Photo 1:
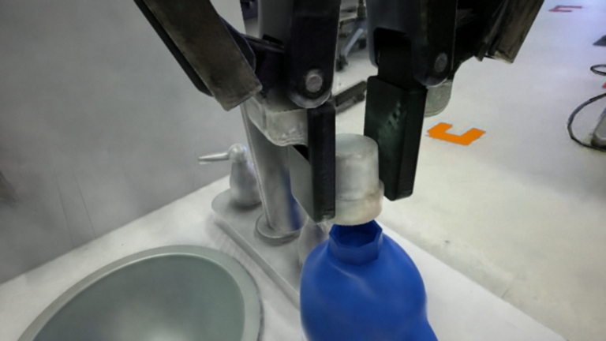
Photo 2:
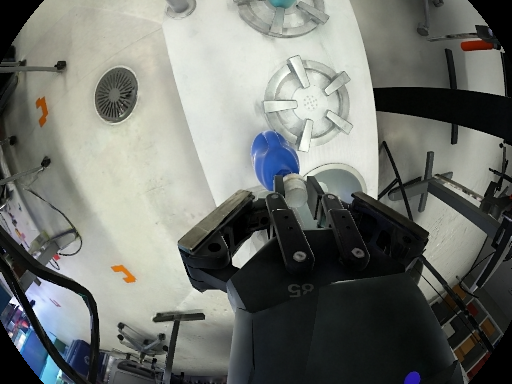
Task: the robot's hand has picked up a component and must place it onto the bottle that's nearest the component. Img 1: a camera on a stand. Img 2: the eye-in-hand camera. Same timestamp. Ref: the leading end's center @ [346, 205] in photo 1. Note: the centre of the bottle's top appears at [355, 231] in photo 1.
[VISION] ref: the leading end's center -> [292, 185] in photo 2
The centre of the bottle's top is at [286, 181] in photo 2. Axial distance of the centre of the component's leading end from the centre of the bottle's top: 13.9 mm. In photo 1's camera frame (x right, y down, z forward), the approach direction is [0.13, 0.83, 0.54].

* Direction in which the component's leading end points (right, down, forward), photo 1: [0.02, 0.89, 0.46]
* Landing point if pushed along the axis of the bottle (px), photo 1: [348, 235]

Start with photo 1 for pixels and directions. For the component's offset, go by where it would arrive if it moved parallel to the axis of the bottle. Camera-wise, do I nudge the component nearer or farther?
farther

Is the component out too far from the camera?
No
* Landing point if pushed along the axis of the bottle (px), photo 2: [289, 180]
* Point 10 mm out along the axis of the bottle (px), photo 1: [353, 210]
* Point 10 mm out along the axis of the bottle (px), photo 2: [288, 185]

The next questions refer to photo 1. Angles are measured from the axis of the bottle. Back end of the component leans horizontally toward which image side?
Right
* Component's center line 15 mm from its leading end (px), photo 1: [347, 167]

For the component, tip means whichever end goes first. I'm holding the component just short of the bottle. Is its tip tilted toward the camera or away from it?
Toward the camera.

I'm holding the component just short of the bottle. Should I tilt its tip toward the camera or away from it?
Away from the camera.

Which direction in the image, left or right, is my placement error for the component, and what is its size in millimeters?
Left, 2 mm

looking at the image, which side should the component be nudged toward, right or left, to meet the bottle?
right
